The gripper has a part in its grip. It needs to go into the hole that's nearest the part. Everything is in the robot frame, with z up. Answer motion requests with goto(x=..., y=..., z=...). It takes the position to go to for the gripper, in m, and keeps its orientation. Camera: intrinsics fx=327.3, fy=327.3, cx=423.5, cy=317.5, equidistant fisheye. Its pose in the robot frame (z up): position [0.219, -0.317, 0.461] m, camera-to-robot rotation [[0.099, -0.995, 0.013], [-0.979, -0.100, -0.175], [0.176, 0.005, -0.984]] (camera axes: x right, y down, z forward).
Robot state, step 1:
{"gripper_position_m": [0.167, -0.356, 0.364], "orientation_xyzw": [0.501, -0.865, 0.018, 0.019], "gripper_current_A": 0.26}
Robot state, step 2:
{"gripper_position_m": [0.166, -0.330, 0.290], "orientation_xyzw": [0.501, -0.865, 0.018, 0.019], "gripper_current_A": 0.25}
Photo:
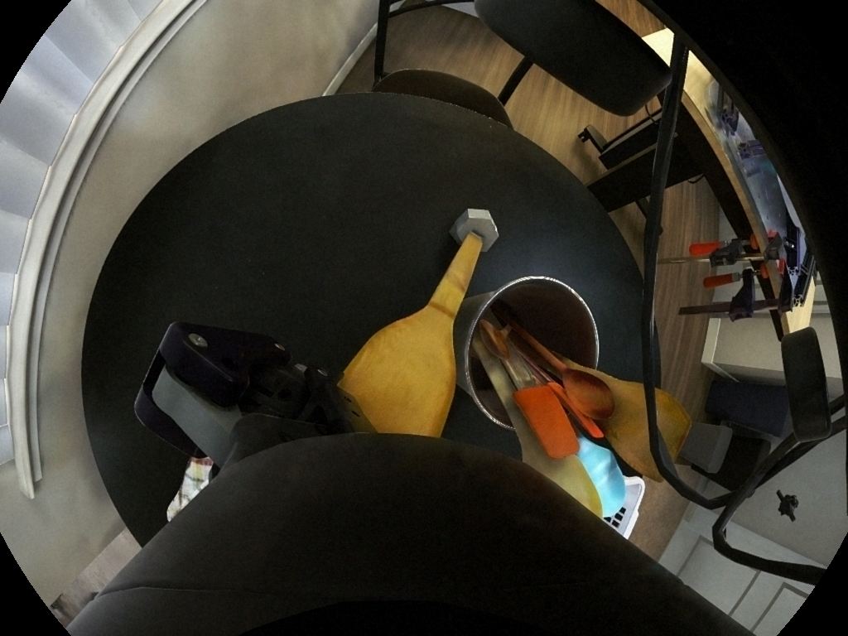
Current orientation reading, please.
[0.501, -0.865, 0.018, 0.019]
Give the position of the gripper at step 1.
[0.167, -0.356, 0.364]
